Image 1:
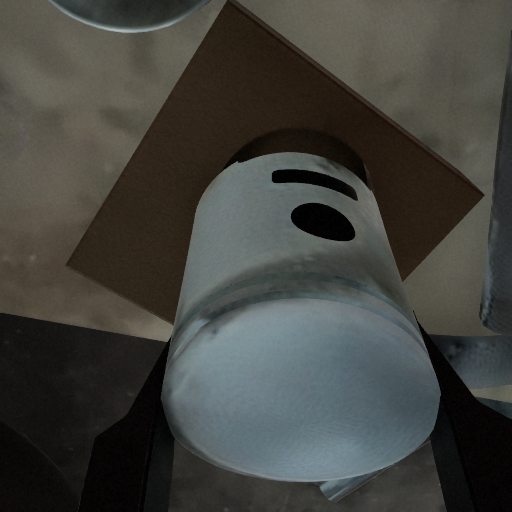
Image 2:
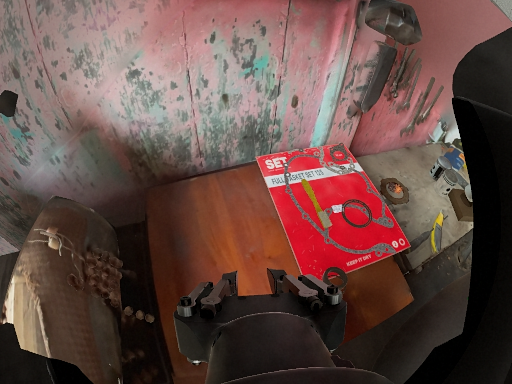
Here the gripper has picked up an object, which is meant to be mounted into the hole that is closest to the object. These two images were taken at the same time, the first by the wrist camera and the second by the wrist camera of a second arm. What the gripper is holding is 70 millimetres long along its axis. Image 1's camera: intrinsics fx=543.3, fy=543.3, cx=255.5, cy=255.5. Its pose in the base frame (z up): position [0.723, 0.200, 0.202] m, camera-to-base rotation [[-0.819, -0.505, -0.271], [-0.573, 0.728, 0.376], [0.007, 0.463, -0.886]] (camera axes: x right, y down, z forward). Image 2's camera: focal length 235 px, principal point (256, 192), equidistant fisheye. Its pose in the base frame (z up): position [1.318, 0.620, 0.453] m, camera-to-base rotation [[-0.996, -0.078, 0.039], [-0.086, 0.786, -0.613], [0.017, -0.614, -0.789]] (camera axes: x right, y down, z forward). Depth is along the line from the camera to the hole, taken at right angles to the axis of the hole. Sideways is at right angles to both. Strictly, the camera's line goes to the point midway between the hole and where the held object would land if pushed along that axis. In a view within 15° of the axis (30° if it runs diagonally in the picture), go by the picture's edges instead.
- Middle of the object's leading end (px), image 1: (284, 230)
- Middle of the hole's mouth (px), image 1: (291, 210)
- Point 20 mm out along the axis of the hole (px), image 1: (295, 234)
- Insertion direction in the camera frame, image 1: [-0.01, -0.46, 0.89]
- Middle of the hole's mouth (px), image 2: (466, 199)
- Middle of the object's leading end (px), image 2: (469, 194)
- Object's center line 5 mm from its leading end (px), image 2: (470, 194)
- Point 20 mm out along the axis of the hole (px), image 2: (469, 195)
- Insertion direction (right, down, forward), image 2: [-0.02, 0.61, 0.79]
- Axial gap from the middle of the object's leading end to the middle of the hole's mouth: 24.7 mm
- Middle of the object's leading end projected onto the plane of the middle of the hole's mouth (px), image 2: (465, 199)
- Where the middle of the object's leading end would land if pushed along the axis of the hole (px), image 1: (280, 200)
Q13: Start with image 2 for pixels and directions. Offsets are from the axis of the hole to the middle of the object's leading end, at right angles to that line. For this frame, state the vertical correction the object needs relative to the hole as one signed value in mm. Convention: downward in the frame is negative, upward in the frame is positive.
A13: -3.3 mm
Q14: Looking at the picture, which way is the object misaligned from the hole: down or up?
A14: Up
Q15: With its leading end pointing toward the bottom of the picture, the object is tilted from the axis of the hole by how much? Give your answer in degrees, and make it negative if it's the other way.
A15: -10
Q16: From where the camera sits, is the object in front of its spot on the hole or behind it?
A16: in front
